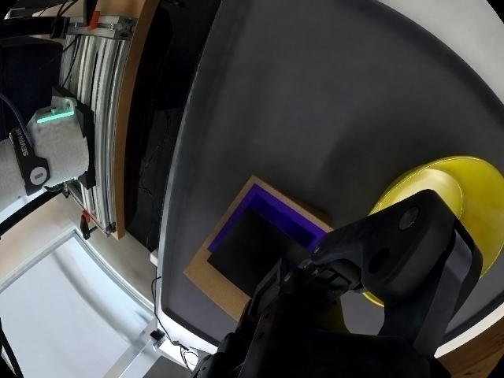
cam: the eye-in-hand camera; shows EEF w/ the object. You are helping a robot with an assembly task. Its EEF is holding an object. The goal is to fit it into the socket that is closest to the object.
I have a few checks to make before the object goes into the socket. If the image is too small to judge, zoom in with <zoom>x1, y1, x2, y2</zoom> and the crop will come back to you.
<zoom>160, 158, 380, 378</zoom>
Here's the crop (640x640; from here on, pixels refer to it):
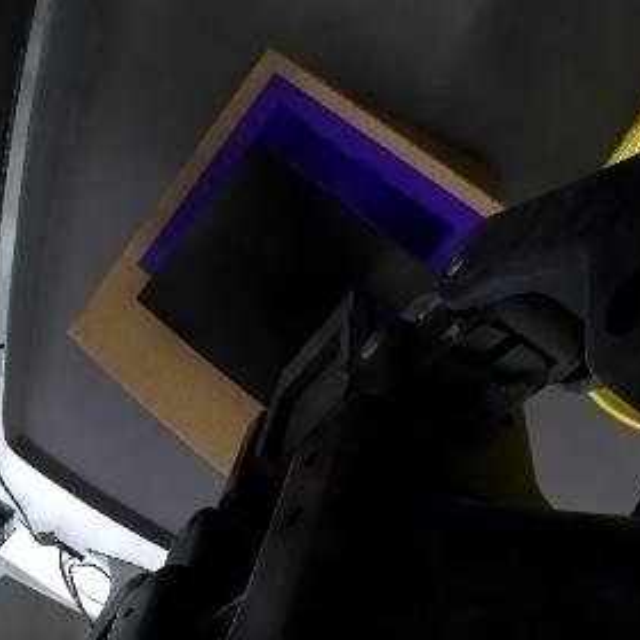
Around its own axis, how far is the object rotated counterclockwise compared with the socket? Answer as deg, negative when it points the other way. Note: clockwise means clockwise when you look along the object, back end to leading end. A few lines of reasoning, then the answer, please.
Across its leading end, its midline runs from (194, 220) to (370, 353)
Matched to the socket, that would run from (192, 223) to (373, 350)
So it's rolled about 2° clockwise
Answer: -2
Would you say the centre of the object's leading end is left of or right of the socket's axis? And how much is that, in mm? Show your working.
Leading end at (282, 288), socket at (305, 249)
Gap along the axis ≈ 10.8 mm
Pushed straight in, it lands at (291, 285)
Its miss has a component of 14.1 px left
Scale that way ≈ 3.41 px/mm
Offset = 14.1 / 3.41 = 4.1 mm
Answer: 4.1 mm left
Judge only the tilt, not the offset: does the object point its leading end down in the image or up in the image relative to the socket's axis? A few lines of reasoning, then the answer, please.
Leading end at (282, 288)
50 mm back along its center line: (250, 356)
If it were straight, that would be at (224, 312)
The difference has a component of 43.3 px down in the image
At about 5.03 px/mm, that's 43.3 / 5.03 = 8.6 mm
Its back end leans asin(8.6 / 50) = 10° that way, so its leading end points up in the image
Answer: Up
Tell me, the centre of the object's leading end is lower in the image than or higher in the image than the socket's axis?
Lower
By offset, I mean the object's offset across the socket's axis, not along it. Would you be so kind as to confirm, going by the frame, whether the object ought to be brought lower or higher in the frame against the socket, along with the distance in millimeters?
Higher, 10.6 mm
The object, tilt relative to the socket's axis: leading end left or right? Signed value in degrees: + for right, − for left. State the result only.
-6
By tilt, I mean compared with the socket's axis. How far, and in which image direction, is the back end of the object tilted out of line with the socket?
6° to the right
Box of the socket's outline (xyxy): [164, 102, 458, 395]
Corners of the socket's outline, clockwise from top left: (280, 102), (458, 227), (329, 395), (164, 262)
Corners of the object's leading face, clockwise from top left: (257, 136), (438, 272), (306, 424), (137, 296)
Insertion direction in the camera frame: [0.25, 0.22, 0.94]
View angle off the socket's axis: 11°
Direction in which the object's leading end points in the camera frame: [0.15, 0.06, 0.99]
